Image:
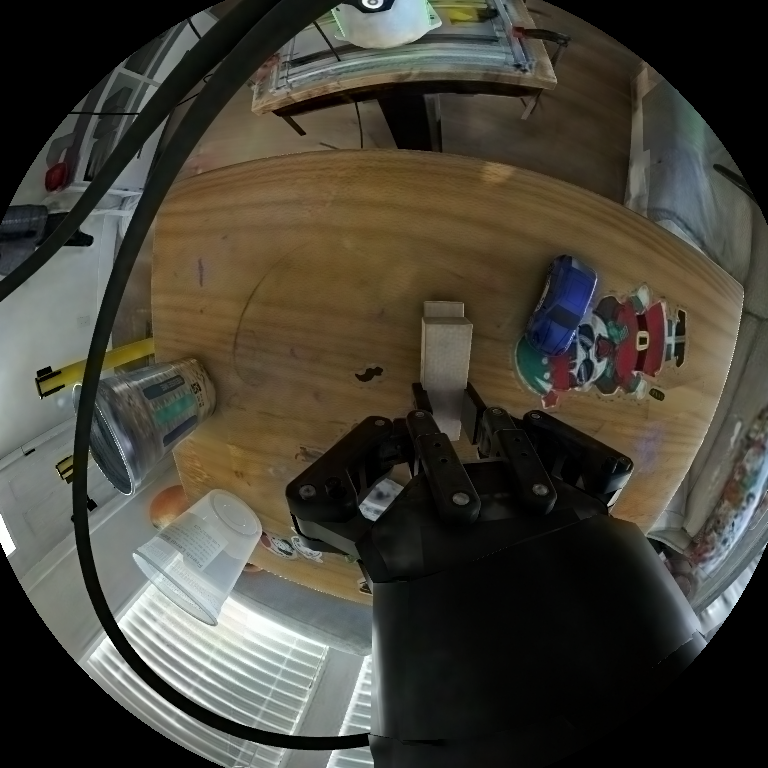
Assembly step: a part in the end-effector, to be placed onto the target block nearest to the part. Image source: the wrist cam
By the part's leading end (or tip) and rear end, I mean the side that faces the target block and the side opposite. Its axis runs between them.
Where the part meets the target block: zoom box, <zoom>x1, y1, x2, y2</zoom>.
<zoom>340, 260, 560, 480</zoom>
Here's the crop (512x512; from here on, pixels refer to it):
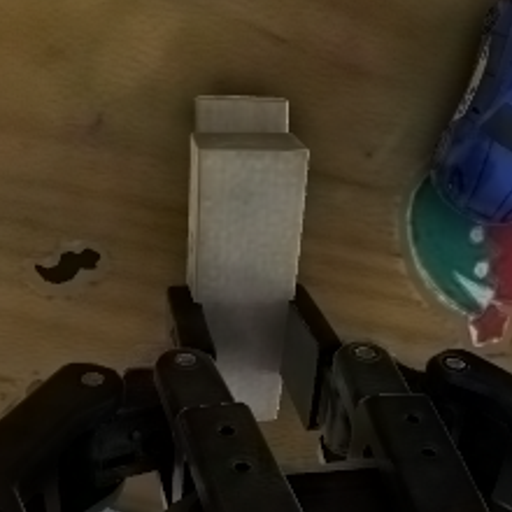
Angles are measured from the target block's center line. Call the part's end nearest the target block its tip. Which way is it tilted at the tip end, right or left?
left
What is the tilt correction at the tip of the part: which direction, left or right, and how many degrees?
Right, 11°
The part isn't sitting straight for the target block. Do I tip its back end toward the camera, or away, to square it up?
Toward
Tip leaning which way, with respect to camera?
Toward the camera.
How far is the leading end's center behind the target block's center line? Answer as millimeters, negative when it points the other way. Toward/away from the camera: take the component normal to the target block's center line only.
+6
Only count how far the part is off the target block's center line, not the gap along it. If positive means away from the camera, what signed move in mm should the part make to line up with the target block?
-6 mm
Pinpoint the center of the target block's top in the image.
(238,237)
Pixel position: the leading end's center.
(234,273)
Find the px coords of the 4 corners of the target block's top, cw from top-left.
(193,96), (289,99), (275,366), (188,362)
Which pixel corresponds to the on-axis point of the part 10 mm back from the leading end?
(241,292)
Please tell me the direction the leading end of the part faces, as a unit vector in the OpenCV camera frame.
[-0.01, -0.48, 0.88]
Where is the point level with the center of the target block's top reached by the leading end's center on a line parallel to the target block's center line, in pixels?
(234,259)
